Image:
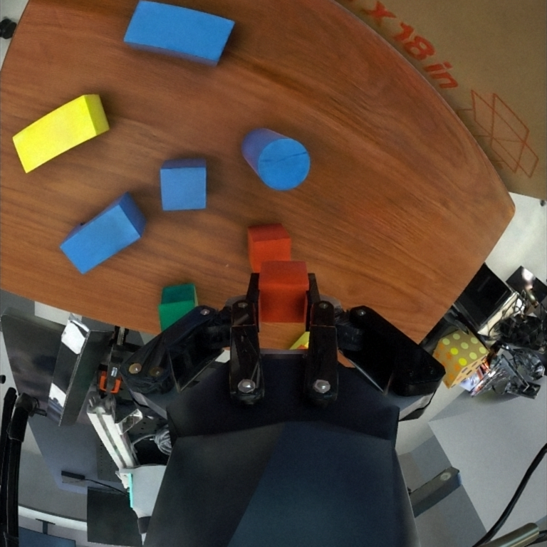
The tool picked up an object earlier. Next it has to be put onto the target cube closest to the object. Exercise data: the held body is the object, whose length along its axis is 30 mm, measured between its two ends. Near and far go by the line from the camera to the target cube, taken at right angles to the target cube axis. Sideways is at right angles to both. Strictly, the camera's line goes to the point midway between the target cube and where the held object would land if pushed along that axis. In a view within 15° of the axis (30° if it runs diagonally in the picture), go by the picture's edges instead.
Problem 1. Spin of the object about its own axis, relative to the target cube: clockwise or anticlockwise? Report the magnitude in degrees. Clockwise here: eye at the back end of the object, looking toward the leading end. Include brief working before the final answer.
Across its leading end, its midline runs from (261, 278) to (304, 279)
Matched to the target cube, that would run from (261, 278) to (304, 279)
So it's rolled about 0°
Final answer: 0 deg
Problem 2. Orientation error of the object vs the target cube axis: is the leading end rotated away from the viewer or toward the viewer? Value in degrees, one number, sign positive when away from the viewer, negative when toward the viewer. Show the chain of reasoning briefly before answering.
Leading end at (282, 279)
30 mm back along its center line: (283, 305)
If it were straight, that would be at (296, 307)
The difference has a component of 6.6 px toward the viewer
At about 1.19 px/mm, that's 6.6 / 1.19 = 5.5 mm
Its back end leans asin(5.5 / 30) = 11° that way, so its leading end points away from the viewer
Final answer: +11
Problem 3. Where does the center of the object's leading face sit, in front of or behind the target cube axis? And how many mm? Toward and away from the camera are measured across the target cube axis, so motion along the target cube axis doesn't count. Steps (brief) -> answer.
Leading end at (282, 279), target cube at (272, 257)
Gap along the axis ≈ 28.1 mm
Pushed straight on, it lands at (272, 257)
Its miss has a component of 0.8 px away from the viewer
Scale that way ≈ 1.08 px/mm
Offset = 0.8 / 1.08 = 0.7 mm
Final answer: Behind, 0.7 mm
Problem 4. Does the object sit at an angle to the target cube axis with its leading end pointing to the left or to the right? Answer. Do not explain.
Right
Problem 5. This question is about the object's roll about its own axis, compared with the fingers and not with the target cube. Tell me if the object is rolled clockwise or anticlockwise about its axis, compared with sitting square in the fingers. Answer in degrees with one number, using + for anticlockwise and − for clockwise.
-1
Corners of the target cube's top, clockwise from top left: (253, 242), (291, 237), (290, 270), (254, 275)
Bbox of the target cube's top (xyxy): [253, 237, 291, 275]
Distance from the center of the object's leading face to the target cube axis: 0.7 mm
